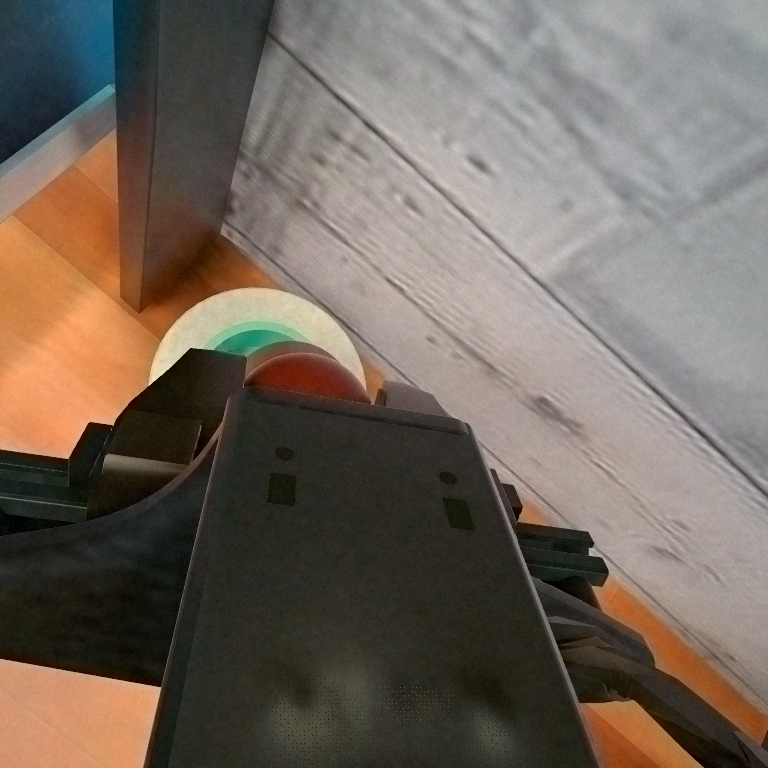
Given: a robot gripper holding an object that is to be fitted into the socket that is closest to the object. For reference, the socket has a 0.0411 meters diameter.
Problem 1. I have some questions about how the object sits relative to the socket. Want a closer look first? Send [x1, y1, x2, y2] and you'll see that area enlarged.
[90, 210, 440, 560]
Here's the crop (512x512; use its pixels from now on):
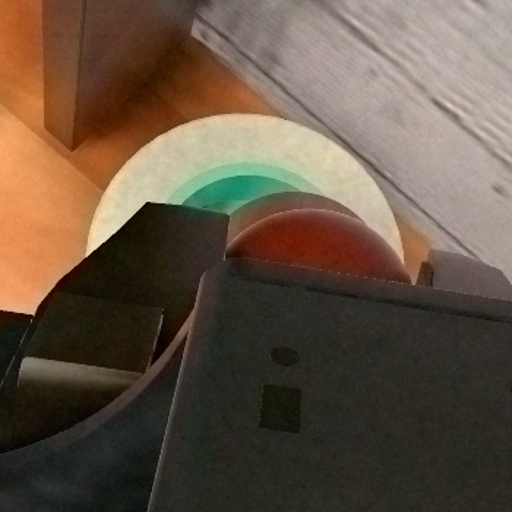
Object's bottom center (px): (293, 288)
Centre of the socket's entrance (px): (253, 264)
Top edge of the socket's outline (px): (256, 175)
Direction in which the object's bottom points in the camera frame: [-0.18, -0.04, 0.98]
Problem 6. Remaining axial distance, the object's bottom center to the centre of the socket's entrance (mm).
Hard to tell from nearly end-on: about 7 to 31 mm. A side view would settle it.
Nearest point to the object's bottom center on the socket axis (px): (270, 243)
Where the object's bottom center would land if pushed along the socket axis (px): (274, 304)
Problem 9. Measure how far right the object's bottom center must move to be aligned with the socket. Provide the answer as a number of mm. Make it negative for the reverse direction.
-5.0
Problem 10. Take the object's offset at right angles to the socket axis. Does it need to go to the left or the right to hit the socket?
left
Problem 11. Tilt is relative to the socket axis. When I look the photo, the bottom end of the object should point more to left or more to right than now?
left
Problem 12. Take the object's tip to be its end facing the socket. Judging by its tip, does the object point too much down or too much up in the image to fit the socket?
up
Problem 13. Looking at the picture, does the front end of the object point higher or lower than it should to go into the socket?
higher
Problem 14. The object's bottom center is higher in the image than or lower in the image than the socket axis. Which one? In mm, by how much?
Lower, 8.9 mm
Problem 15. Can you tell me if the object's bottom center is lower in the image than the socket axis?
Yes
